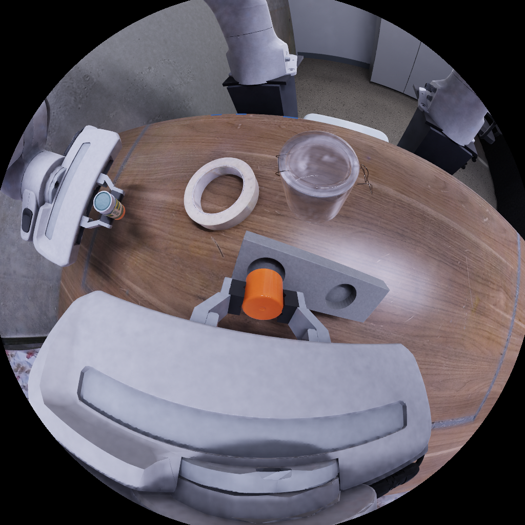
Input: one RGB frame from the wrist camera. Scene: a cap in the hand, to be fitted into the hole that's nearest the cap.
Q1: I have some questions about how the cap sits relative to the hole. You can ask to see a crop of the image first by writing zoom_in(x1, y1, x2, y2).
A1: zoom_in(220, 210, 330, 320)
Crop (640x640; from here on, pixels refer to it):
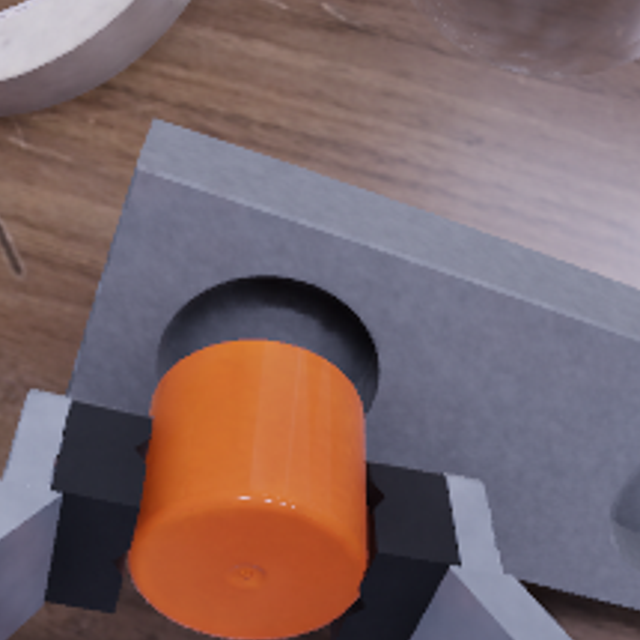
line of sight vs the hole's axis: 34 degrees
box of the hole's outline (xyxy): [155, 275, 379, 462]
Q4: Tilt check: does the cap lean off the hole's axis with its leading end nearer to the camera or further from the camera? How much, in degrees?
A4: 9 degrees nearer
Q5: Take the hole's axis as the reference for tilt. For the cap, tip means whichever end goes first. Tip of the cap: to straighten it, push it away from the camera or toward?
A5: Away
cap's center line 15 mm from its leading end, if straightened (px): (250, 499)
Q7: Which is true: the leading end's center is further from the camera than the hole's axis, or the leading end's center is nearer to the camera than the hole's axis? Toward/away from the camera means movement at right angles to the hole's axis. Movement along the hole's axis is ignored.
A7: nearer
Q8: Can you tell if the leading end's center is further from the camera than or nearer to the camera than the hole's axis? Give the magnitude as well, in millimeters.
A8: 3.2 mm nearer
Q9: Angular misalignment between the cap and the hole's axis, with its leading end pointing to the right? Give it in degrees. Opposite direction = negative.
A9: -1
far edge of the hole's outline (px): (260, 462)
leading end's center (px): (257, 420)
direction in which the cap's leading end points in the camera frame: [0.05, -0.63, 0.77]
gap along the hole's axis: 15.0 mm
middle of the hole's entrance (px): (267, 374)
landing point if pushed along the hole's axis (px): (262, 354)
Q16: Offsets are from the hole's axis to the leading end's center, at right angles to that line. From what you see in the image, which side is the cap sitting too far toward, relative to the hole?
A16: The left
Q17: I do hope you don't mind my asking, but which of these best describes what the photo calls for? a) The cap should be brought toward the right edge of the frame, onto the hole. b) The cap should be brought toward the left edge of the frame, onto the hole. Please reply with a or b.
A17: a
